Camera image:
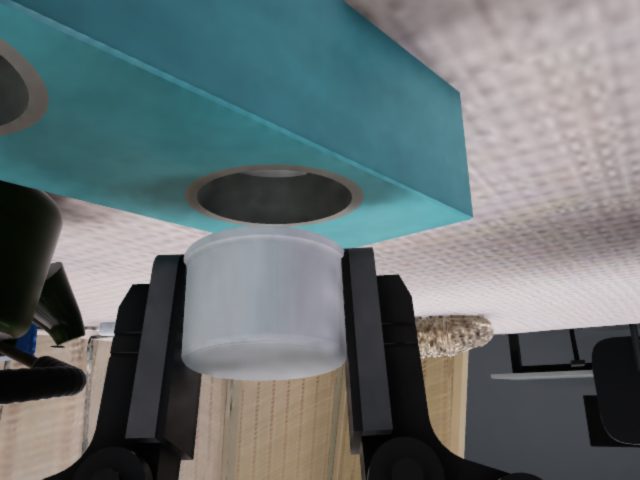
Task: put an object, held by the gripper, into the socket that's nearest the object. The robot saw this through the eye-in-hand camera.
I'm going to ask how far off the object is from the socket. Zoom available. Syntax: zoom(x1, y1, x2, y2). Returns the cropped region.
zoom(130, 80, 450, 400)
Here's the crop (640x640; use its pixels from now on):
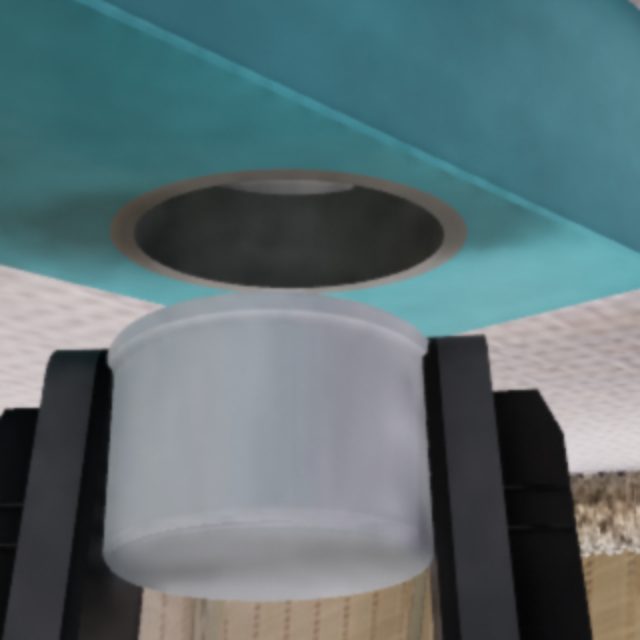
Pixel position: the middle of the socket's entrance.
(290, 241)
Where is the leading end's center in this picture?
(273, 364)
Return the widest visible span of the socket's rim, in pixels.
310 px
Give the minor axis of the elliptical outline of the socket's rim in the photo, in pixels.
108 px
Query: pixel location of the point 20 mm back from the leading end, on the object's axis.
(271, 552)
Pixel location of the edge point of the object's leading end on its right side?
(434, 365)
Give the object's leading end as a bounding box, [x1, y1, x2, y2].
[107, 289, 435, 422]
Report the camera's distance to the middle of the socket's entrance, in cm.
12.5 cm
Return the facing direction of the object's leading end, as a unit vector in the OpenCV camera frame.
[-0.03, -0.90, 0.44]
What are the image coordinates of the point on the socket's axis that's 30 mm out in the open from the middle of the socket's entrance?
(290, 507)
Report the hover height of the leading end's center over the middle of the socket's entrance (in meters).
0.0156 m
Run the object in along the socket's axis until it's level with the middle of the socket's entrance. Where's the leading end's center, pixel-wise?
(274, 226)
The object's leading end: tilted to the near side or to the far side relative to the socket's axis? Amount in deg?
far side, 10°
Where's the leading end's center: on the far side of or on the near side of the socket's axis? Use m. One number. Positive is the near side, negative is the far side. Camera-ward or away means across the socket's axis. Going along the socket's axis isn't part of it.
0.0046
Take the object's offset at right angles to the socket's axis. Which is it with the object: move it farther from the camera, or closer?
Move it farther from the camera, 4.6 mm.
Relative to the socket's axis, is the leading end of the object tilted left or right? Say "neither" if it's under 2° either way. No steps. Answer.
neither
